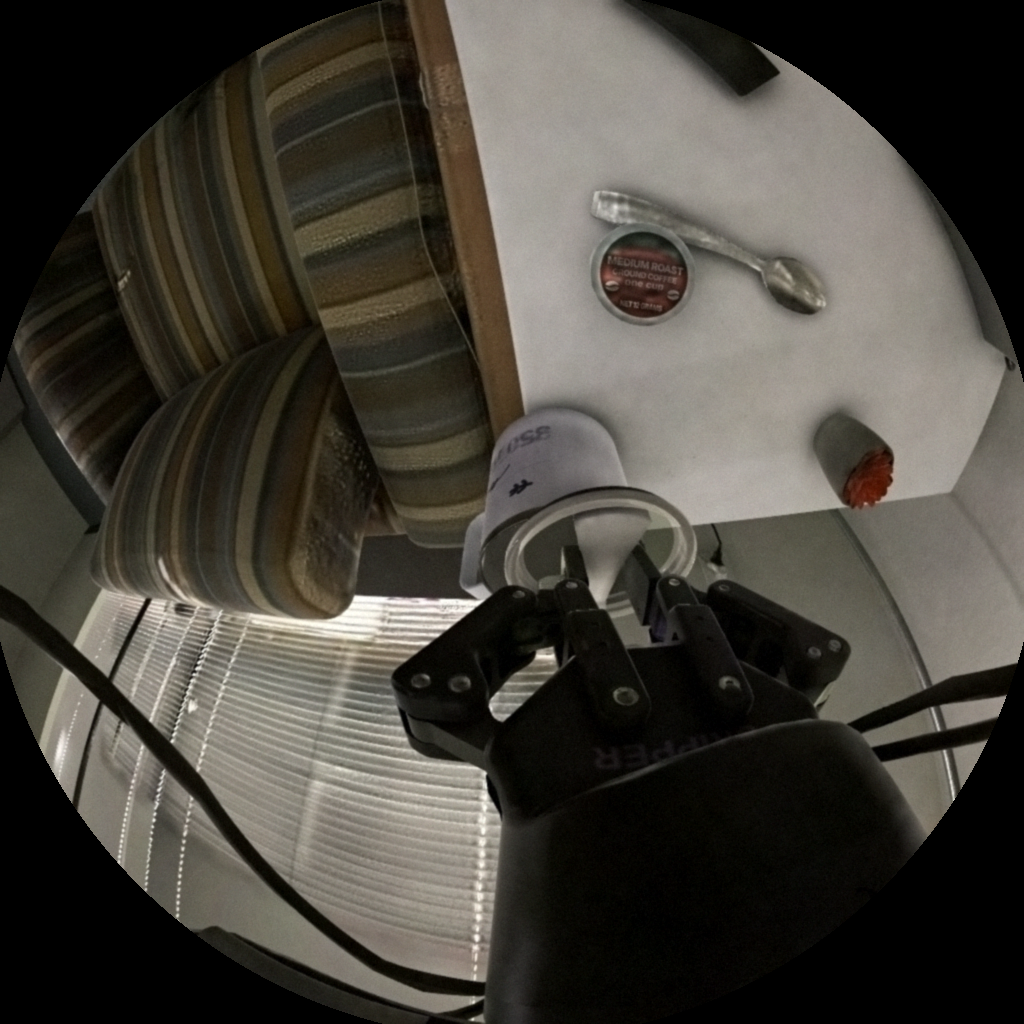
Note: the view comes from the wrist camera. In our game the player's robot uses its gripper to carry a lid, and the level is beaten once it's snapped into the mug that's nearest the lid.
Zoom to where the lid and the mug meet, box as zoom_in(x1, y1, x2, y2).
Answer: zoom_in(370, 260, 820, 710)
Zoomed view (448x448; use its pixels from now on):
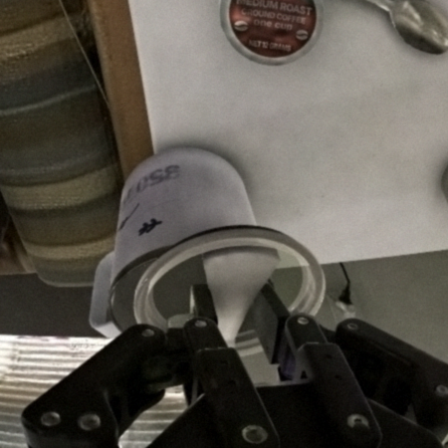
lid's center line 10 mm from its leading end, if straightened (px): (231, 309)
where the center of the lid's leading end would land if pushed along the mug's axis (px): (228, 288)
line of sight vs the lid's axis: 51°
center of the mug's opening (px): (192, 311)
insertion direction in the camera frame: [0.04, -0.70, 0.71]
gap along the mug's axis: 2.6 mm

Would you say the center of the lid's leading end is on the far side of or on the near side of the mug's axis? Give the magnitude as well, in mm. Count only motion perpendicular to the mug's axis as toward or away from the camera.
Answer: 16.0 mm to the near side
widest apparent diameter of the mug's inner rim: 163 px
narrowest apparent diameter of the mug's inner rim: 98 px

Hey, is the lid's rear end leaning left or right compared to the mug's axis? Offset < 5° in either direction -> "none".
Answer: none
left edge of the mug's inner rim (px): (113, 319)
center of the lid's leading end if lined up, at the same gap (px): (192, 315)
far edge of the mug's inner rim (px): (199, 351)
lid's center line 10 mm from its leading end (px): (231, 309)
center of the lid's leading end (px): (228, 292)
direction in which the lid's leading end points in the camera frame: [0.03, -0.69, 0.73]
